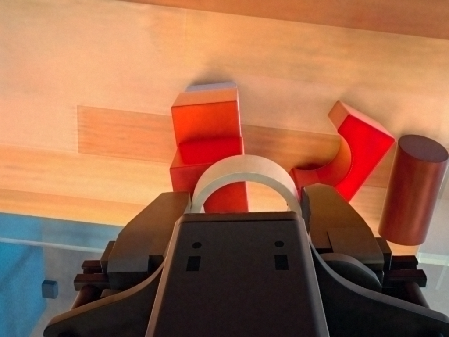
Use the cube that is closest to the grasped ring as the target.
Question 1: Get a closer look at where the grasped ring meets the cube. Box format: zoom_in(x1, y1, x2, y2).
zoom_in(90, 80, 320, 310)
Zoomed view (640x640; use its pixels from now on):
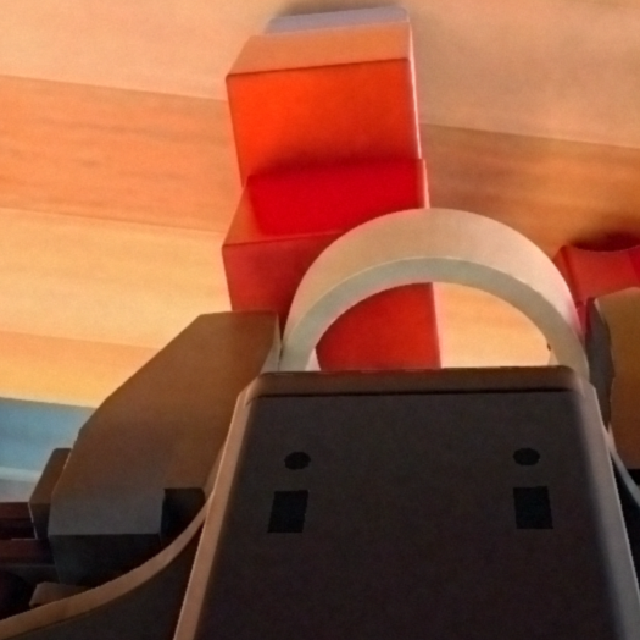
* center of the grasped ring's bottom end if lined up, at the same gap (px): x=333, y=342
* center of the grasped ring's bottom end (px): x=432, y=340
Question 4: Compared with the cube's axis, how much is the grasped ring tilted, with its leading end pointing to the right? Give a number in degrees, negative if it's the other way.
0
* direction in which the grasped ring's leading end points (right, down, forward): [0.04, -0.43, 0.90]
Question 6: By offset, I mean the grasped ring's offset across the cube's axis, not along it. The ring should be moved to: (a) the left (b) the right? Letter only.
a
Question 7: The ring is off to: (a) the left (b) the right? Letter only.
b
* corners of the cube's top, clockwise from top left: x=217, y=245, x=427, y=226, x=445, y=410, x=249, y=425
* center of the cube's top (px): x=334, y=330
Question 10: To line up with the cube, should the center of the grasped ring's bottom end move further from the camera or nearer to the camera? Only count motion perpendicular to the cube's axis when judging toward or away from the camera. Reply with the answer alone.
further
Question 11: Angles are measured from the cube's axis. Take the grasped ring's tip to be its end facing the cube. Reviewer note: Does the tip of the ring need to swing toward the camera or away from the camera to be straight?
The tip needs to swing 2° away from the camera.
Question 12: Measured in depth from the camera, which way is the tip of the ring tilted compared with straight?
Toward the camera
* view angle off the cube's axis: 28 degrees
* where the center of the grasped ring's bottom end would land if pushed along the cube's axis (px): x=432, y=328
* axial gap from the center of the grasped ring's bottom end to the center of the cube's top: 3.6 mm
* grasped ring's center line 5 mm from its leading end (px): x=432, y=358
